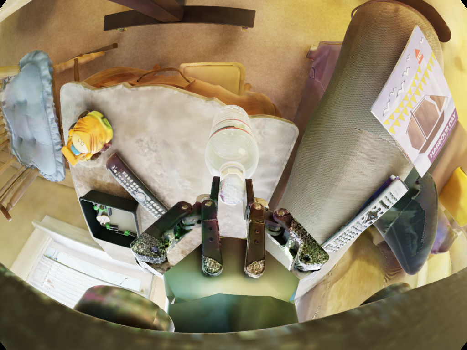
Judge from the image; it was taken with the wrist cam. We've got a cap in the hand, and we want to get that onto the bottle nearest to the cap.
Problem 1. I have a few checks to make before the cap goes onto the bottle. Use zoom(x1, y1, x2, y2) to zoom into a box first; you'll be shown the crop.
zoom(180, 140, 280, 240)
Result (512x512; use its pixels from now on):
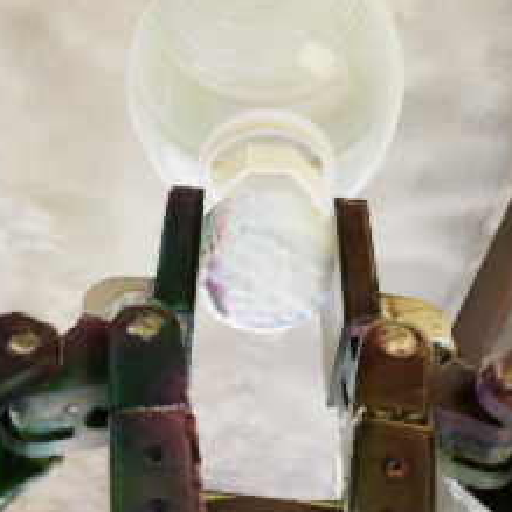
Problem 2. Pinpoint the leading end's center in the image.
(263, 247)
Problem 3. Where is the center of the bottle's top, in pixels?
(267, 211)
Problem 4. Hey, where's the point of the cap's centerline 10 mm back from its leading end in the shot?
(264, 280)
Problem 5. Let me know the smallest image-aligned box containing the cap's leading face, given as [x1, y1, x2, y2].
[193, 189, 334, 300]
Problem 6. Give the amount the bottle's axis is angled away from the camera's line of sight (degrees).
35.8
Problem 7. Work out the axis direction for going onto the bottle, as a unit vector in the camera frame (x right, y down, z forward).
[-0.01, -0.56, 0.83]
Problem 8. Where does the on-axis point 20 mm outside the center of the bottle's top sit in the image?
(268, 278)
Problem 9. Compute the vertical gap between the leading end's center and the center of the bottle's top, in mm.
3.5
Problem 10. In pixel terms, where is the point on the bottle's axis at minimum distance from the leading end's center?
(267, 222)
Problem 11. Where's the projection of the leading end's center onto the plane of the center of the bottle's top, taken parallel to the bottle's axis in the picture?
(263, 236)
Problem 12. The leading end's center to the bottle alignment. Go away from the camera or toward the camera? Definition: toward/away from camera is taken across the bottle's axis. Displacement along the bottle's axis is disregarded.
Toward
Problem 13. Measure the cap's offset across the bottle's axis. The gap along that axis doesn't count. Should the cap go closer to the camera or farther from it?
Closer
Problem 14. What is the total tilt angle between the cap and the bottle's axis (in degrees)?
0.8
